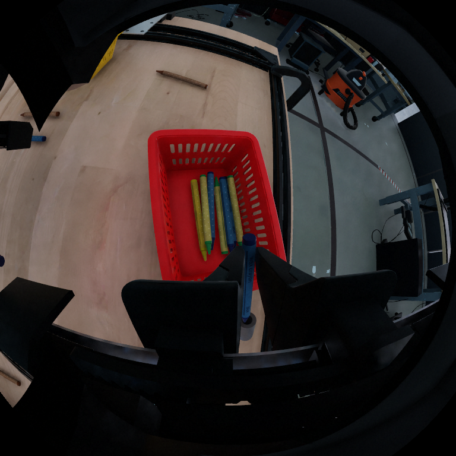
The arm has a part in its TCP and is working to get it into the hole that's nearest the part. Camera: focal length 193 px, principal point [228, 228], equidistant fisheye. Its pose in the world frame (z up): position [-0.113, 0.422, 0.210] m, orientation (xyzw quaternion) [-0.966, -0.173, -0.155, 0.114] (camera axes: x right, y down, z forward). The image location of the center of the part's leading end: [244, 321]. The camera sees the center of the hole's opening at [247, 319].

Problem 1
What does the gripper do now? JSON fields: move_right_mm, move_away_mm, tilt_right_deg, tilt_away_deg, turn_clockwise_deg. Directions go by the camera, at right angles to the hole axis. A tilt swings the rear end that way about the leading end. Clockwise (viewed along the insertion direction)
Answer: {"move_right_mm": 1.9, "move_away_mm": 2.9, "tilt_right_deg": 1, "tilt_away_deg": -6, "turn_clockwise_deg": 0}
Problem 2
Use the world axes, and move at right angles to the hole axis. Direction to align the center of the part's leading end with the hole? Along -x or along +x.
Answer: +x
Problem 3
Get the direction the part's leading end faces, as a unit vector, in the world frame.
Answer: [0.48, -0.60, -0.64]
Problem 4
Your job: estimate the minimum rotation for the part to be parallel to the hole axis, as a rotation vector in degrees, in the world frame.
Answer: [5, 2, 2]
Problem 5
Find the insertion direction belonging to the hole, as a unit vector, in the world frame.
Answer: [0.47, -0.52, -0.71]
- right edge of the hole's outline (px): [252, 320]
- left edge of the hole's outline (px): [241, 319]
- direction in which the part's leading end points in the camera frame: [0.03, 0.83, 0.55]
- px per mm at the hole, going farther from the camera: 1.0
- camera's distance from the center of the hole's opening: 17.8 cm
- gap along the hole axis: 2 mm
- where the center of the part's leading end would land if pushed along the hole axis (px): [244, 322]
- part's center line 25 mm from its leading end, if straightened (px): [246, 309]
